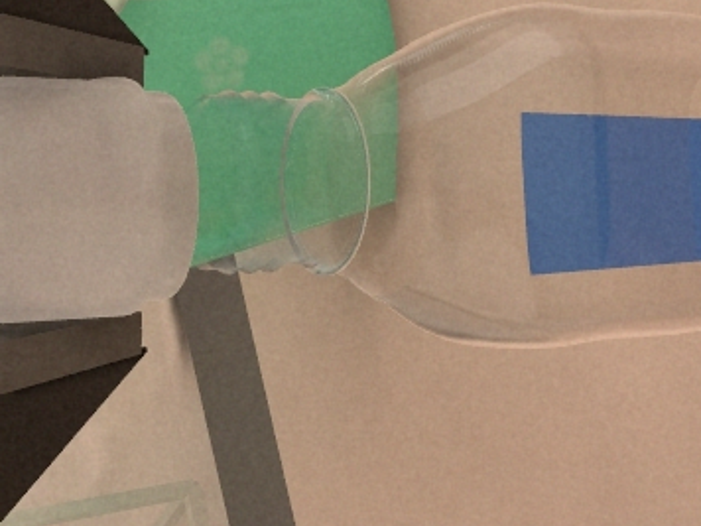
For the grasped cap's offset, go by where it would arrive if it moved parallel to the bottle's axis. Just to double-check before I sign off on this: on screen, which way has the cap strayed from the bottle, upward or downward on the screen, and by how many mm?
Downward, 1.8 mm
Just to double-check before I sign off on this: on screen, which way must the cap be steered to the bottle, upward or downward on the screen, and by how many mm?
Upward, 1.8 mm
